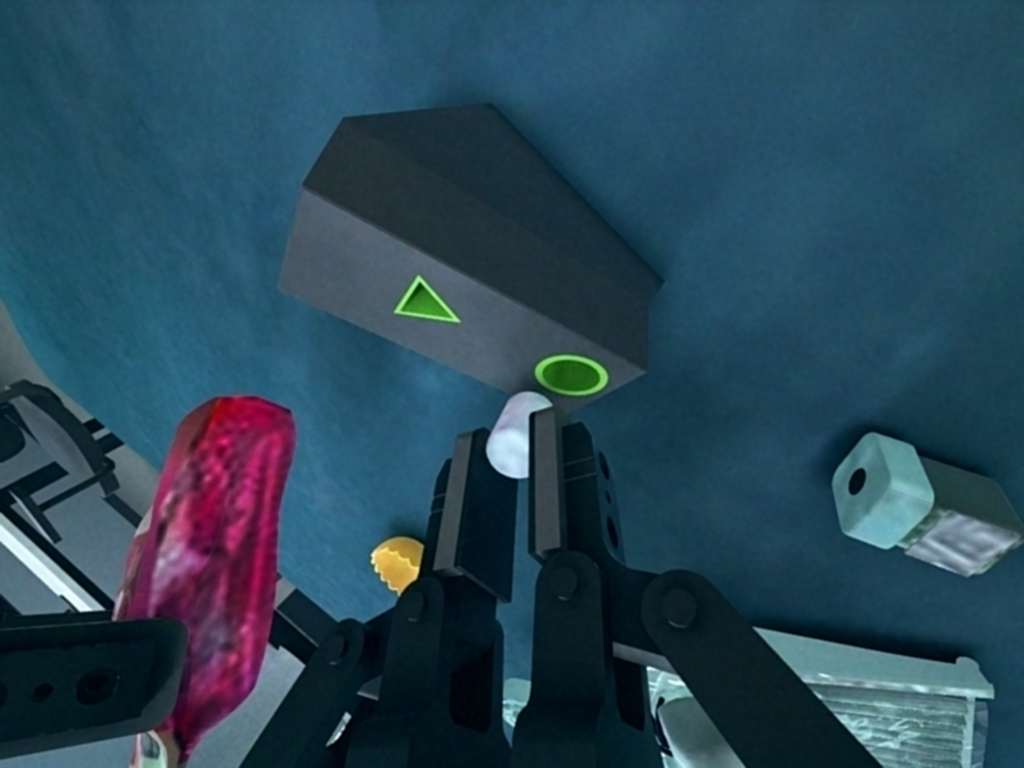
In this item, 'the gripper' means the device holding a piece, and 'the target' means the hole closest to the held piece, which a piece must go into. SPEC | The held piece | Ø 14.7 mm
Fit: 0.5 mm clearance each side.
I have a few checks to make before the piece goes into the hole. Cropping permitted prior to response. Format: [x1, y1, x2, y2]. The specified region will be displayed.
[410, 280, 650, 520]
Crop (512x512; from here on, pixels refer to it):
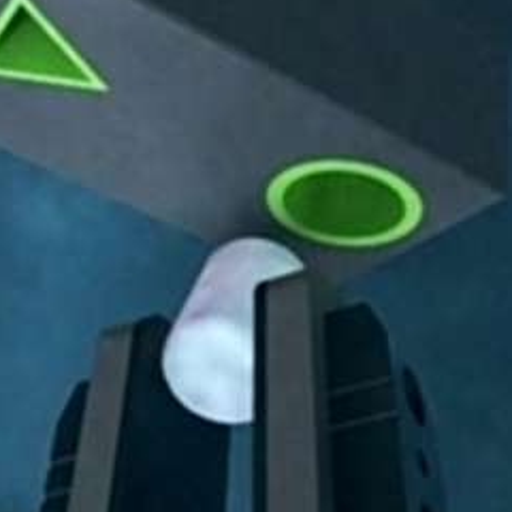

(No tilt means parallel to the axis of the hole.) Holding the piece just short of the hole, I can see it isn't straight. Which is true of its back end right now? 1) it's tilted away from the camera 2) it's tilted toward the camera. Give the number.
2

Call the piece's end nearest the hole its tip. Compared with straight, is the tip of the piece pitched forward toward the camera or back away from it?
The tip is pitched back away from the camera.

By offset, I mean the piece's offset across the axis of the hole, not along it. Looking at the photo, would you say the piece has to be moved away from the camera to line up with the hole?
No

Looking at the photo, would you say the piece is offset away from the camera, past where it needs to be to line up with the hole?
Yes

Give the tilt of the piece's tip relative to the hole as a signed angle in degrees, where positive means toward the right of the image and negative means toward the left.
+5°

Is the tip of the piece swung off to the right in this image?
Yes.
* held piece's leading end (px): (257, 284)
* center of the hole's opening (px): (343, 205)
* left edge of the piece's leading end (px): (203, 273)
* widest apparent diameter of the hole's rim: 124 px
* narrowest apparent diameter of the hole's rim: 67 px
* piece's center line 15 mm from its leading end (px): (233, 345)
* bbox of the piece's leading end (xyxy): [204, 234, 312, 331]
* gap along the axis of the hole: 7.5 mm
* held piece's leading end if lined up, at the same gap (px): (337, 256)
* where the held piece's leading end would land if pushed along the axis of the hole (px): (265, 236)
